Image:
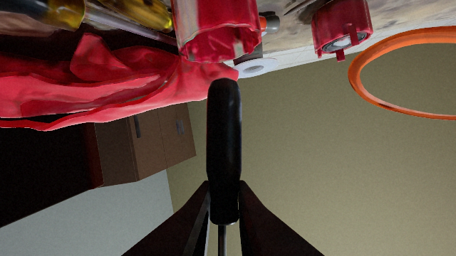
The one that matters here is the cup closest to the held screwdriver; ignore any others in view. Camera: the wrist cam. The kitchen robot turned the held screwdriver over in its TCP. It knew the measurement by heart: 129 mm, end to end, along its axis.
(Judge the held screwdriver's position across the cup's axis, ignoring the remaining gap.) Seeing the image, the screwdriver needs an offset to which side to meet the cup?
The right
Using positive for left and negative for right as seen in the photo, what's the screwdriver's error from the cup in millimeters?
+2 mm
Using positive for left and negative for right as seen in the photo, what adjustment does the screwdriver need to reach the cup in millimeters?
-2 mm
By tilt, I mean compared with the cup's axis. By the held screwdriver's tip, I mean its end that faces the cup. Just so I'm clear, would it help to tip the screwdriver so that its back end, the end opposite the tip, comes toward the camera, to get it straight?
No
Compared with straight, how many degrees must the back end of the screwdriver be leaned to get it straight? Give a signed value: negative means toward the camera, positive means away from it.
+6°
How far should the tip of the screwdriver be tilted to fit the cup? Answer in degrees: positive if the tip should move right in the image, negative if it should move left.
-10°
